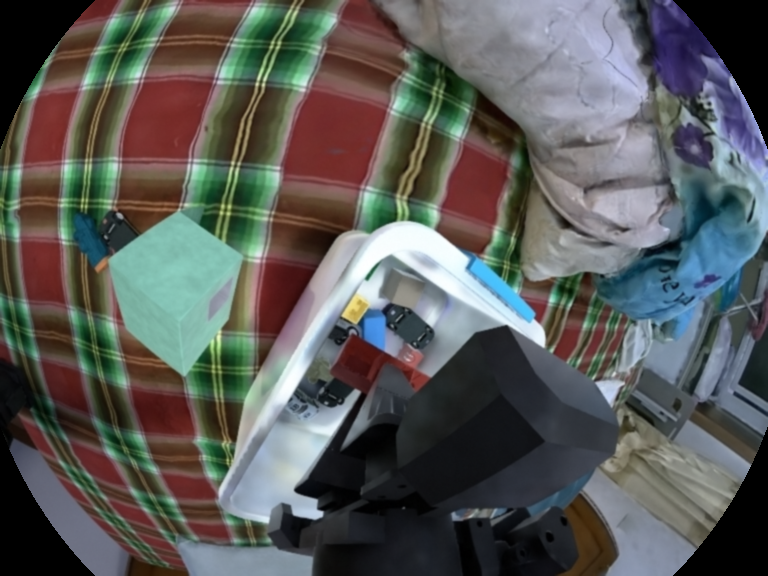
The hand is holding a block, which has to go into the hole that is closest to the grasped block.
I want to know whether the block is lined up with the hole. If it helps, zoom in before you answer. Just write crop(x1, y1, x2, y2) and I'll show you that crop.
crop(170, 160, 430, 420)
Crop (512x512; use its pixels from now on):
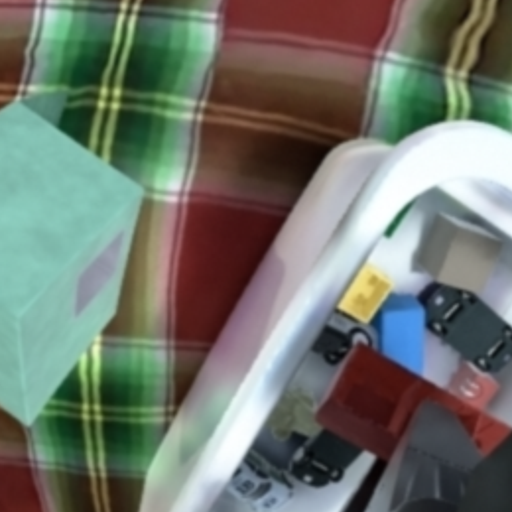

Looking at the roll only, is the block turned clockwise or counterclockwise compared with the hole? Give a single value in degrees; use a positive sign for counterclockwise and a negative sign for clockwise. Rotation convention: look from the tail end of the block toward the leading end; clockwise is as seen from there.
10

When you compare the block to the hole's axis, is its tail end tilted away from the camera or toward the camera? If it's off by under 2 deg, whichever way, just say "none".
toward

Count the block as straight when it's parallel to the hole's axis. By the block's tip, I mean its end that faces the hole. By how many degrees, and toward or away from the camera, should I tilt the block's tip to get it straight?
5 degrees, toward the camera.

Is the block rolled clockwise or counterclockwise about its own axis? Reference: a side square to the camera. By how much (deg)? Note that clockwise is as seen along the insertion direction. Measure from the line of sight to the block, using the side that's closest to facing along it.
clockwise, 27 deg

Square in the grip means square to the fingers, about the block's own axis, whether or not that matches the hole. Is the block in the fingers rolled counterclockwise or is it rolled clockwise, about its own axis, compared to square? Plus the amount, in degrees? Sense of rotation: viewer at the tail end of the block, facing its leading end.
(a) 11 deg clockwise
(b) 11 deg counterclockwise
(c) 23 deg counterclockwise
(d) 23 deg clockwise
c
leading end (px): [333, 381]
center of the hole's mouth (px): [98, 274]
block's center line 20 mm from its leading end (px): [389, 413]
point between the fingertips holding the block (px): [416, 424]
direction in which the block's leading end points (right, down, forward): [-0.84, -0.53, -0.10]
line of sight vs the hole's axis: 74 deg
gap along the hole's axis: 77.0 mm
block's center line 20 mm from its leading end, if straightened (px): [389, 412]
